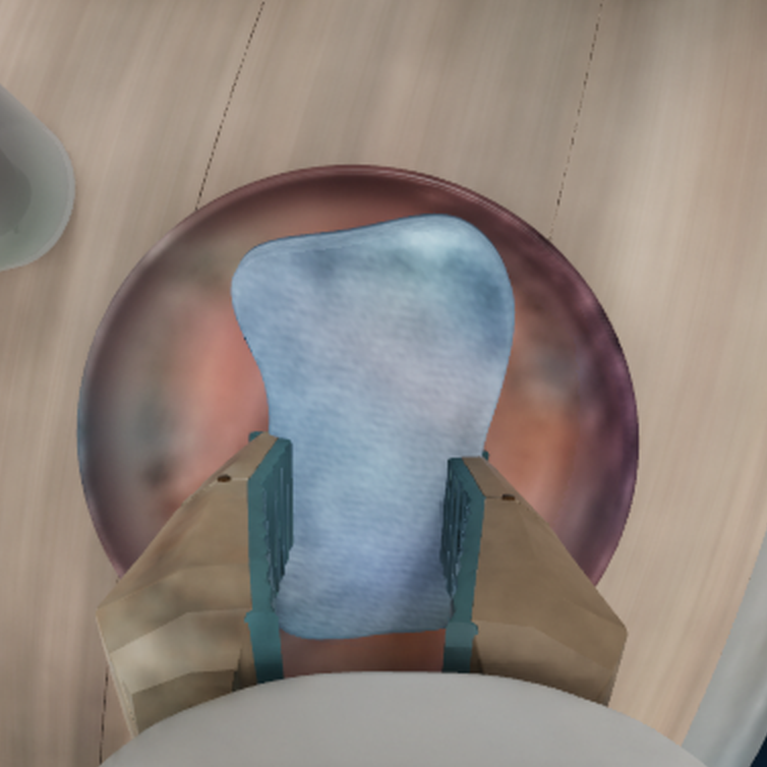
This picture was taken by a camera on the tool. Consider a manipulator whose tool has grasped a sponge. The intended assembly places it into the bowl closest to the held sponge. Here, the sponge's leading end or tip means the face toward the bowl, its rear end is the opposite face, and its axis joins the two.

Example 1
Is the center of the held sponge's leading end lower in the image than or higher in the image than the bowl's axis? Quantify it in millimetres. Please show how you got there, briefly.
Leading end at [374, 437], bowl at [353, 466]
Gap along the axis ≈ 32.7 mm
Pushed straight in, it lands at [375, 416]
Its miss has a component of 49.7 px up in the image
Scale that way ≈ 2.82 px/mm
Offset = 49.7 / 2.82 = 17.6 mm
Answer: 17.6 mm higher
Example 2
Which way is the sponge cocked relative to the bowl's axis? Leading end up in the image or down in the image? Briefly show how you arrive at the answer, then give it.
Leading end at [374, 437]
20 mm back along its center line: [372, 468]
If it were straight, that would be at [372, 453]
The difference has a component of 14.8 px down in the image
At about 3.61 px/mm, that's 14.8 / 3.61 = 4.1 mm
Its rear end leans asin(4.1 / 20) = 12° that way, so its leading end points up in the image
Answer: up
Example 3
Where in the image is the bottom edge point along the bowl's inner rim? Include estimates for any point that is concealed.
[362, 705]
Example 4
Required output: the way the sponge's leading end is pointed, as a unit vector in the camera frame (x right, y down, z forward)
[-0.07, -0.14, 0.99]
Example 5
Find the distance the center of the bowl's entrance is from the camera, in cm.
23.5 cm
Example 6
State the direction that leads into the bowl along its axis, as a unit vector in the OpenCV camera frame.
[-0.09, 0.06, 0.99]
